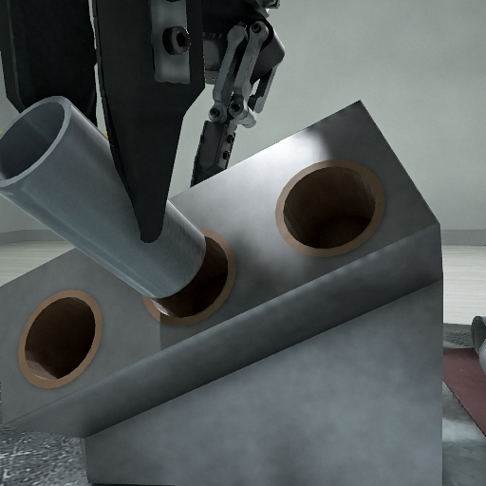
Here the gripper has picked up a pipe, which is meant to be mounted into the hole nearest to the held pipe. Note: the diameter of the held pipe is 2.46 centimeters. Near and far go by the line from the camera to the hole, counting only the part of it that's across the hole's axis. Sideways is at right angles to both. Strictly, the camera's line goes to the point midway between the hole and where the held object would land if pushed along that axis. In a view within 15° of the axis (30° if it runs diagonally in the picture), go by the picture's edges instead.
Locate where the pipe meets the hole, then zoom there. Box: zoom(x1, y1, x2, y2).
zoom(0, 80, 300, 380)
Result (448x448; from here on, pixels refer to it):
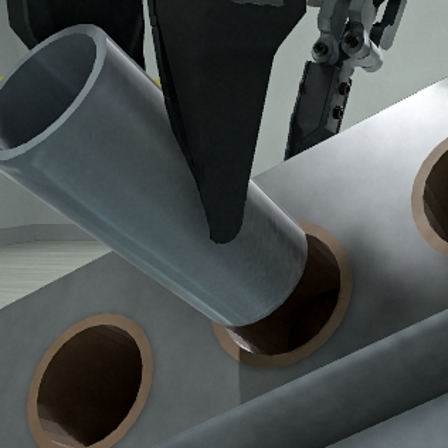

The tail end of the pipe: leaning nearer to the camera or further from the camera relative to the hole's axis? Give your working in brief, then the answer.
If it were straight, the pipe would be seen about 38° from end-on
It's seen about 48° from end-on
Its tail end leans 48 - 38 = 10° further from the camera, so its leading end points nearer to the camera
Answer: Further

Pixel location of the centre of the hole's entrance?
(279, 291)

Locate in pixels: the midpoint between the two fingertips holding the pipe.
(168, 241)

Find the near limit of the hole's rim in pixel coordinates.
(323, 327)

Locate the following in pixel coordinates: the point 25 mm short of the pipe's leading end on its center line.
(168, 198)

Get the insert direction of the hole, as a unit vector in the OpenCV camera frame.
[0.35, 0.42, 0.84]

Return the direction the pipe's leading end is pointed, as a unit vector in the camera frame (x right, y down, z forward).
[0.46, 0.50, 0.73]

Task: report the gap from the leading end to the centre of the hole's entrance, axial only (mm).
12.3 mm

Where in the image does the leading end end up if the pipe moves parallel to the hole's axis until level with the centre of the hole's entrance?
(281, 291)

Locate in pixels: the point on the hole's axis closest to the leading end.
(251, 268)
